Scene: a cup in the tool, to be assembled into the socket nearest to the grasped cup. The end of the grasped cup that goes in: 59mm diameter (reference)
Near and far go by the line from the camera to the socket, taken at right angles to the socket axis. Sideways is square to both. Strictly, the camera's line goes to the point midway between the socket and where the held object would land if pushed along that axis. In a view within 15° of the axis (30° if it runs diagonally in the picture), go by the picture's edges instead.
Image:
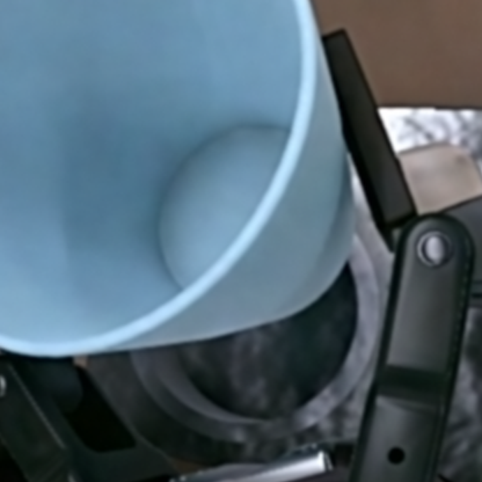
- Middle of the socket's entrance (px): (243, 309)
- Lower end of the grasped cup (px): (252, 220)
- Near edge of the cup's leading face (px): (343, 269)
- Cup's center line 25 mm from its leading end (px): (216, 197)
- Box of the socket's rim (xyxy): [141, 201, 358, 422]
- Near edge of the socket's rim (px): (341, 368)
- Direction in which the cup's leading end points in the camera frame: [0.34, 0.35, 0.87]
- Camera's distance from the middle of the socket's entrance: 17.1 cm
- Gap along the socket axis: 11 mm
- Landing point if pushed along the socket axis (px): (266, 231)
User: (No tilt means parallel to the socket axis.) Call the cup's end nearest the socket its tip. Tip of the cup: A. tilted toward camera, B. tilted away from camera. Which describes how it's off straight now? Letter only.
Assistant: B
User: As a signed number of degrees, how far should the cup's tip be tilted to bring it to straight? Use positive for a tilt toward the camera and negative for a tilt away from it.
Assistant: +2°
